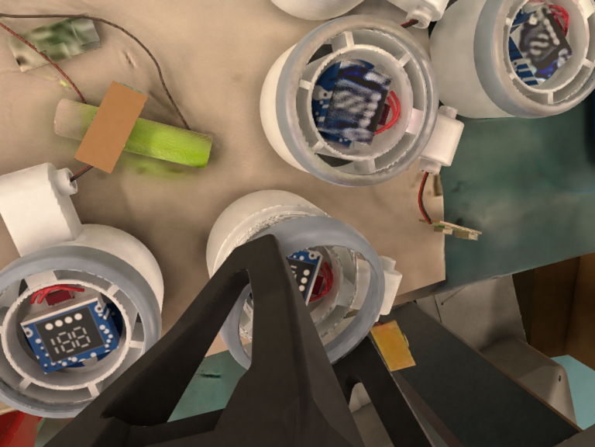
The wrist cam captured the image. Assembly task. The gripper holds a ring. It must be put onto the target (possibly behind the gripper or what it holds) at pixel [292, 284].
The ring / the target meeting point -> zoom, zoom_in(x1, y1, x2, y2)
zoom_in(140, 170, 400, 430)
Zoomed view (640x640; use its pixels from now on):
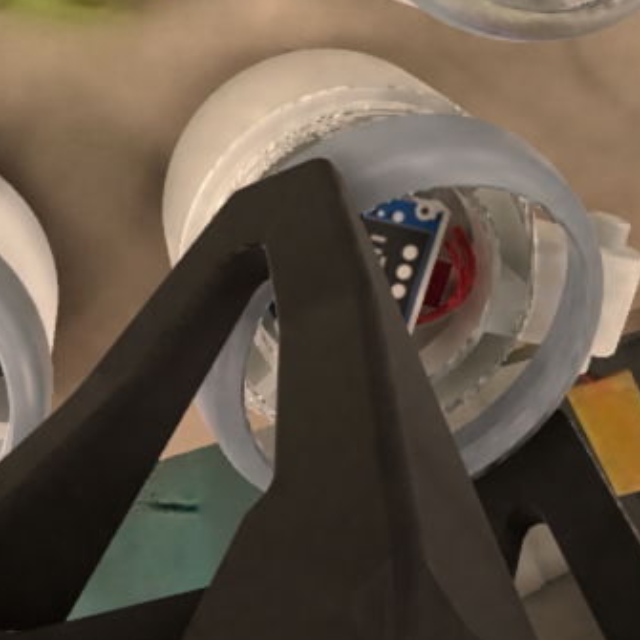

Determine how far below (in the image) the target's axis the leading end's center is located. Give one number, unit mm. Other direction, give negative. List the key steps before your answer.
Leading end at (391, 306), target at (376, 282)
Gap along the axis ≈ 10.8 mm
Pushed straight on, it lands at (374, 281)
Its miss has a component of 1.9 px toward the top of the picture
Scale that way ≈ 6.32 px/mm
Offset = 1.9 / 6.32 = 0.3 mm
Answer: -0.3

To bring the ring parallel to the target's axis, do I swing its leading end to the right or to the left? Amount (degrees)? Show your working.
Leading end at (391, 306)
10 mm back along its center line: (420, 346)
If it were straight, that would be at (410, 332)
The difference has a component of 11.4 px to the right
At about 7.27 px/mm, that's 11.4 / 7.27 = 1.6 mm
Its tail end leans asin(1.6 / 10) = 9° that way, so its leading end points to the left
Answer: Right, 9 deg

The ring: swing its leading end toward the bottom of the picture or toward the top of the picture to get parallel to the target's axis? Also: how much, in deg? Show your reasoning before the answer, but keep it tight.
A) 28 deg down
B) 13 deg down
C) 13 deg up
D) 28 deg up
Leading end at (391, 306)
10 mm back along its center line: (420, 346)
If it were straight, that would be at (410, 332)
The difference has a component of 16.5 px toward the bottom of the picture
At about 7.05 px/mm, that's 16.5 / 7.05 = 2.3 mm
Its tail end leans asin(2.3 / 10) = 13° that way, so its leading end points toward the top of the picture
Answer: B

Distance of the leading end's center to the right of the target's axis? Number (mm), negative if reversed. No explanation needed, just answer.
-0.3
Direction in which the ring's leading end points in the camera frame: [-0.38, -0.42, 0.82]
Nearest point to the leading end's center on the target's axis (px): (394, 308)
